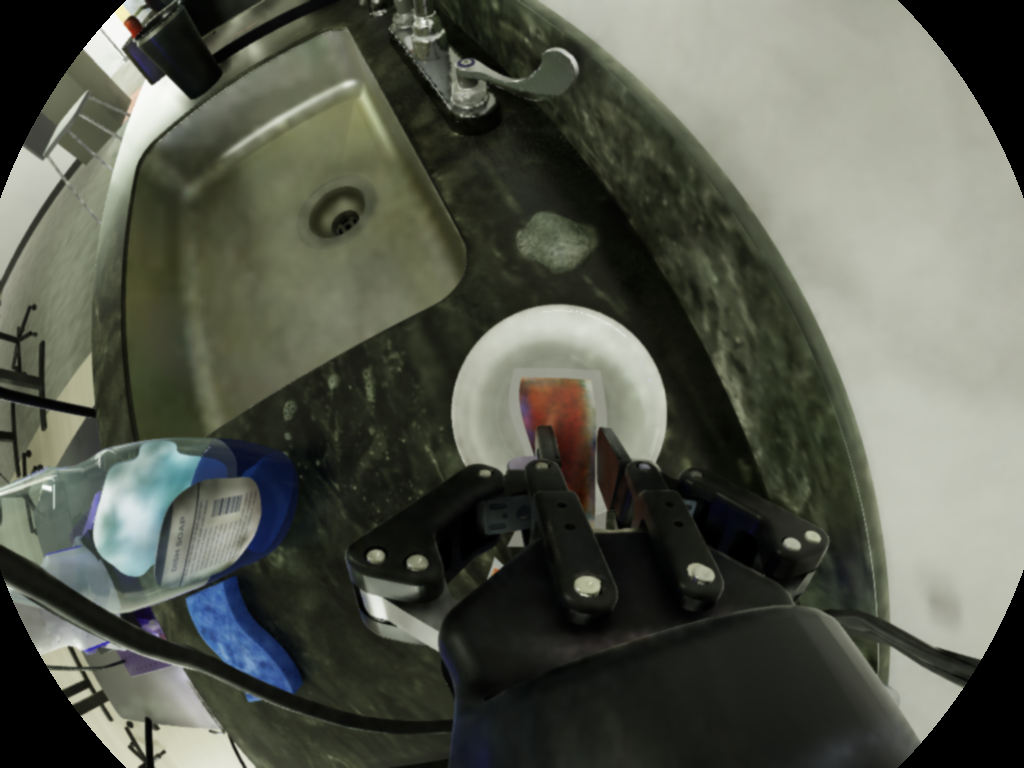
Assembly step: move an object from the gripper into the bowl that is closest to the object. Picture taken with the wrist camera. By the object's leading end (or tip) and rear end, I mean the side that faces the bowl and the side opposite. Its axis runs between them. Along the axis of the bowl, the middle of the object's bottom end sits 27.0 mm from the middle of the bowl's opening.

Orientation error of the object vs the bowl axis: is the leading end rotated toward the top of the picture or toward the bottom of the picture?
down
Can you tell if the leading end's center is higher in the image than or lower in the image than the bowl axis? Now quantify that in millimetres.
24 mm lower
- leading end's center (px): (553,460)
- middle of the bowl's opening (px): (563,410)
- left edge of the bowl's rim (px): (455,410)
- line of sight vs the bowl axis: 9.0°
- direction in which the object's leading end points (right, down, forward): [-0.02, 0.47, 0.88]
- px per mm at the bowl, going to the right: 1.9
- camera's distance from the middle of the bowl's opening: 19.8 cm
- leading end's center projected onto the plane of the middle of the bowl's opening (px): (547,457)
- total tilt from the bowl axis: 19.6°
